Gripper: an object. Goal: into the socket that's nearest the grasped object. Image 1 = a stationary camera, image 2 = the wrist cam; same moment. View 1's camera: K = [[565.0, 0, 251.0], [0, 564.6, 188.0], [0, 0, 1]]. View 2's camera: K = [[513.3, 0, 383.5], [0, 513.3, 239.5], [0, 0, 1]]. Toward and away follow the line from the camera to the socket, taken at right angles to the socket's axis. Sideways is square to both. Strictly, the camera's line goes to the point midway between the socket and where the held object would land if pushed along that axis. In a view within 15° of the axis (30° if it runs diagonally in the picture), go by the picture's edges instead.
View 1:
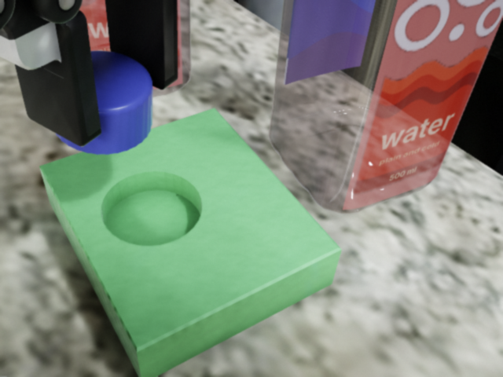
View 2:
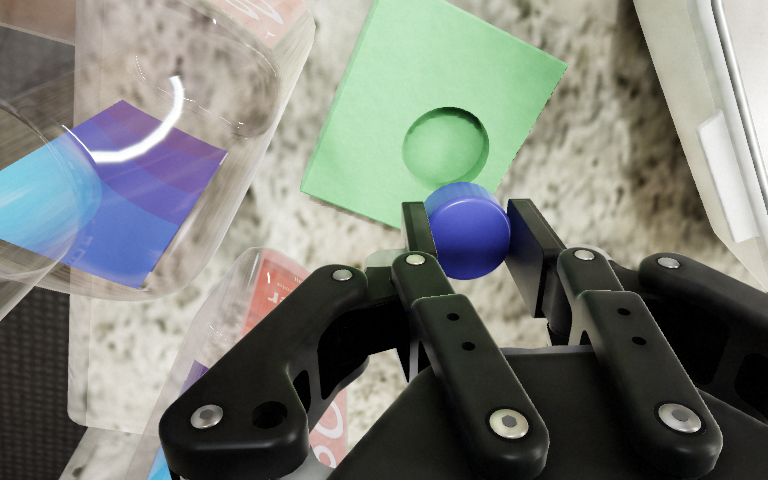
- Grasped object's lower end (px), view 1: [102, 120]
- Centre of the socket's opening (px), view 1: [152, 206]
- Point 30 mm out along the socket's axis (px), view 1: [145, 141]
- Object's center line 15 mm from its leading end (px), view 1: [101, 82]
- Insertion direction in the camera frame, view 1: [-0.06, 0.69, 0.72]
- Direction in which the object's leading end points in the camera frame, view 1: [-0.17, 0.66, 0.73]
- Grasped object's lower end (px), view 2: [459, 223]
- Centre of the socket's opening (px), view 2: [445, 151]
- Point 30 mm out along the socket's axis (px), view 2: [460, 178]
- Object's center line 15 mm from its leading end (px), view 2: [467, 239]
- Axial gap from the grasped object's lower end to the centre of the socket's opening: 30.5 mm
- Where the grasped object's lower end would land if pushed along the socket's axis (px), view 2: [445, 190]
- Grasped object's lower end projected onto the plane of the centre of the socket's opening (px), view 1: [113, 186]
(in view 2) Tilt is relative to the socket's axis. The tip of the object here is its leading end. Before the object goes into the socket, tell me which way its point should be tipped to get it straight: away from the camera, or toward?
Toward
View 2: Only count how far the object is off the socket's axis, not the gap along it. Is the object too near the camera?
No
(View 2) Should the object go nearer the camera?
Yes
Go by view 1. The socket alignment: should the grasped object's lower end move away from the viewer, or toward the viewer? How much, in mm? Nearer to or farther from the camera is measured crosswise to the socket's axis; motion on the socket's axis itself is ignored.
Toward, 11.9 mm
